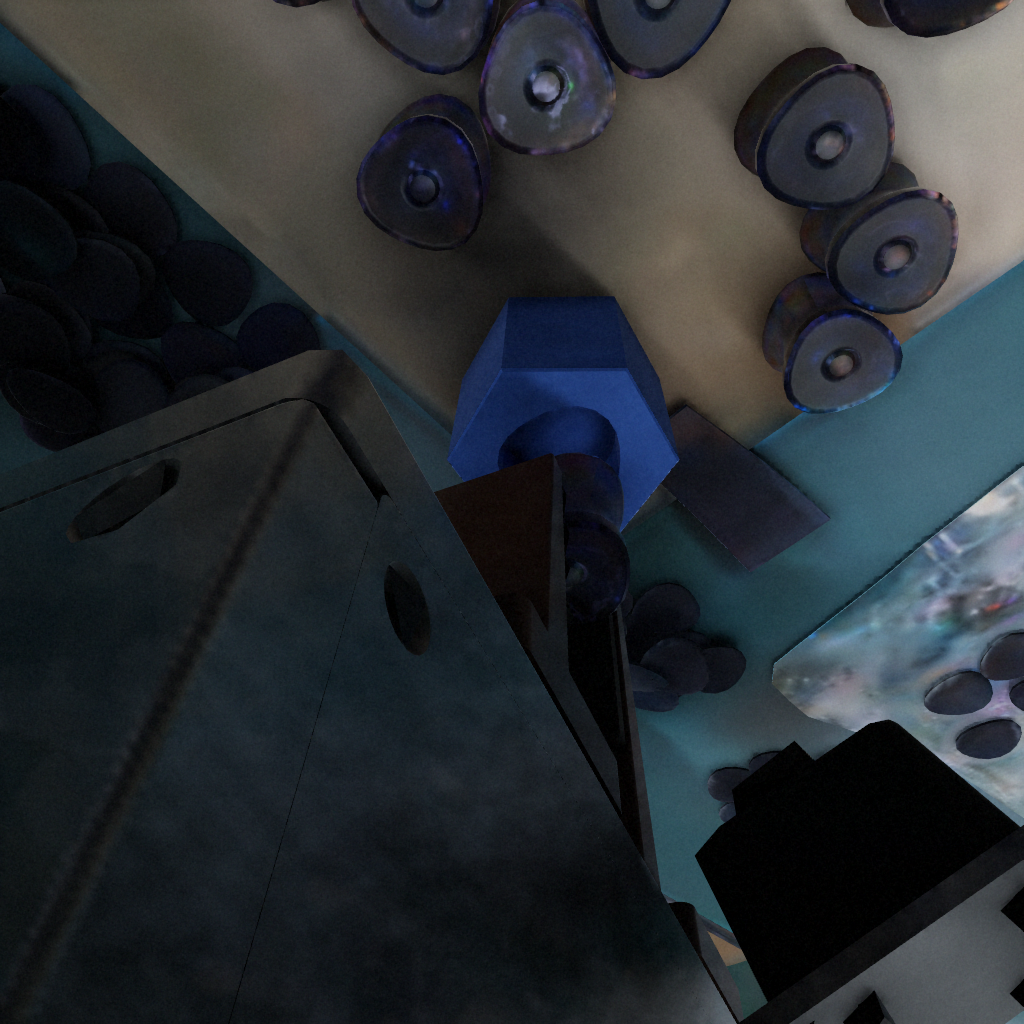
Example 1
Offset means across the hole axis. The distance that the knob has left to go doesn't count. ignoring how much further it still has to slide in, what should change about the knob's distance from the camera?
make it closer

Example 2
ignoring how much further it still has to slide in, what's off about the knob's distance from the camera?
it's too far
